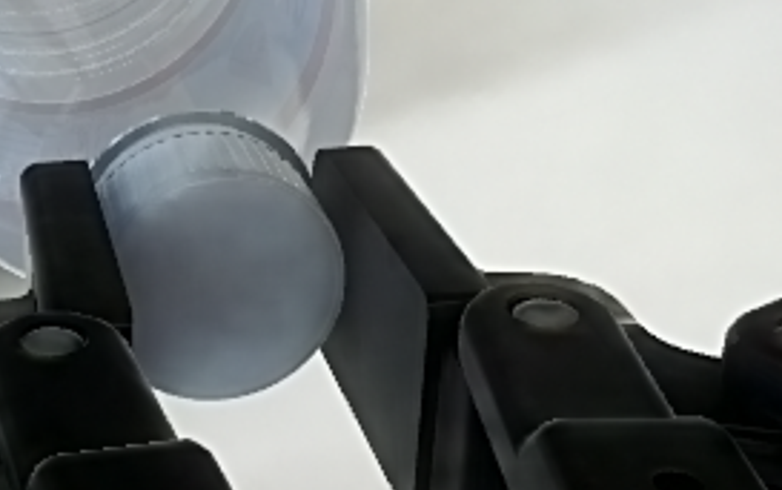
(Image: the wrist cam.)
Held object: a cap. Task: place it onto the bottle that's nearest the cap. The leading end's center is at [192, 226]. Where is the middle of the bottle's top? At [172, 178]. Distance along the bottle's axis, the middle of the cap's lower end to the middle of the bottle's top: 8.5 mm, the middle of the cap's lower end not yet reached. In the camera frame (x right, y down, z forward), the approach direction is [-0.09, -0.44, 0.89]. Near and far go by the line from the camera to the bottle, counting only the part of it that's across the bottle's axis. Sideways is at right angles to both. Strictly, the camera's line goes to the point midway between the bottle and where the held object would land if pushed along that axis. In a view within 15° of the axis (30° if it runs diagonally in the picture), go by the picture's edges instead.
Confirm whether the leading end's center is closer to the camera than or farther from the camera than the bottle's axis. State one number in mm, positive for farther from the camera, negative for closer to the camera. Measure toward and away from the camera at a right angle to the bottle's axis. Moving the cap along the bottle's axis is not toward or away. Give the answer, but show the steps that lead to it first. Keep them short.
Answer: Leading end at [192, 226], bottle at [172, 178]
Gap along the axis ≈ 8.5 mm
Pushed straight on, it lands at [176, 190]
Its miss has a component of 12.7 px farther from the camera
Scale that way ≈ 7.69 px/mm
Offset = 12.7 / 7.69 = 1.7 mm
Final answer: +1.7
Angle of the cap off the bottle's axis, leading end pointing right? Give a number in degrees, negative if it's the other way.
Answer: 0
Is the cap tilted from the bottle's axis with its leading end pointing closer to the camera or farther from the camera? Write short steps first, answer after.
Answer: If it were straight, the cap would be seen about 31° from end-on
It's seen about 26° from end-on
Its rear end leans 31 - 26 = 5° closer to the camera, so its leading end points farther from the camera
Final answer: farther
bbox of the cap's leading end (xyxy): [66, 107, 318, 339]
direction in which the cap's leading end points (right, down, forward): [-0.04, -0.36, 0.93]
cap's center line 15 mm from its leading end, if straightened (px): [223, 298]
